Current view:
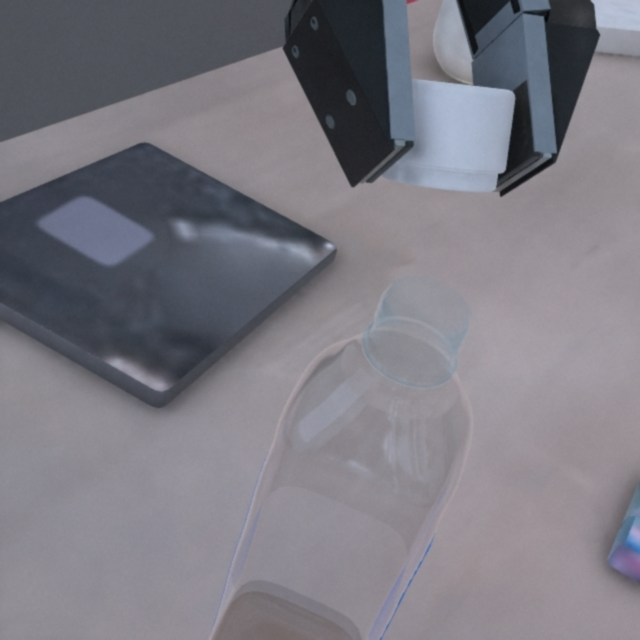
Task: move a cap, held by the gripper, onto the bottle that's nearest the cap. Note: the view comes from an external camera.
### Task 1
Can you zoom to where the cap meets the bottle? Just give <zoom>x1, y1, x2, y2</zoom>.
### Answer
<zoom>220, 0, 610, 390</zoom>
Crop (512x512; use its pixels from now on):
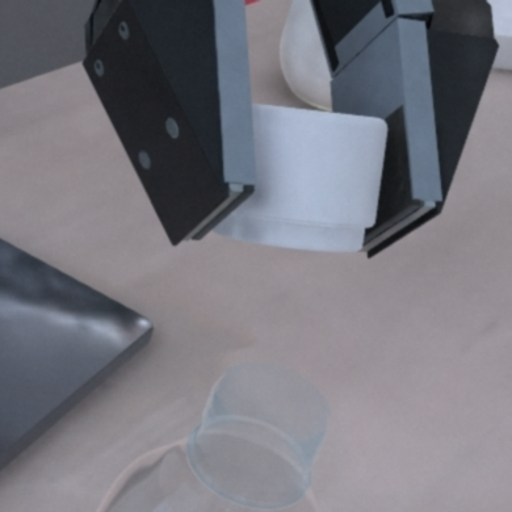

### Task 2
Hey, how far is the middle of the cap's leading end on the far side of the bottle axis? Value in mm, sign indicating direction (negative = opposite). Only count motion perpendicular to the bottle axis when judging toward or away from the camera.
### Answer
-3.7

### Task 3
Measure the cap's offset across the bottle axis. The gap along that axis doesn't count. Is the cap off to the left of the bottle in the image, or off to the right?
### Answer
It's off to the left.

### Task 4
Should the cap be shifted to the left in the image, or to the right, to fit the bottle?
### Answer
It should be shifted to the right.

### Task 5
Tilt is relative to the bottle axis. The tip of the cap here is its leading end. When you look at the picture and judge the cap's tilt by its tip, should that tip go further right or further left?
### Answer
The tip should go further left.

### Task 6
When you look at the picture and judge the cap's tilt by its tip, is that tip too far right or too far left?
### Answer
The tip is too far right.

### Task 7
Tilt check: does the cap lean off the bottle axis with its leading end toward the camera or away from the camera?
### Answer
toward
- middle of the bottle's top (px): [271, 407]
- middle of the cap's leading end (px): [286, 239]
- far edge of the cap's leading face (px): [297, 233]
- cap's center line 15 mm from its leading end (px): [297, 161]
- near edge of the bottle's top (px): [257, 443]
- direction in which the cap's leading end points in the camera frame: [-0.11, 0.96, 0.25]
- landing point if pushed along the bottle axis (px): [224, 399]
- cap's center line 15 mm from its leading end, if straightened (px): [311, 173]
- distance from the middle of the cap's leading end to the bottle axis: 10.5 mm
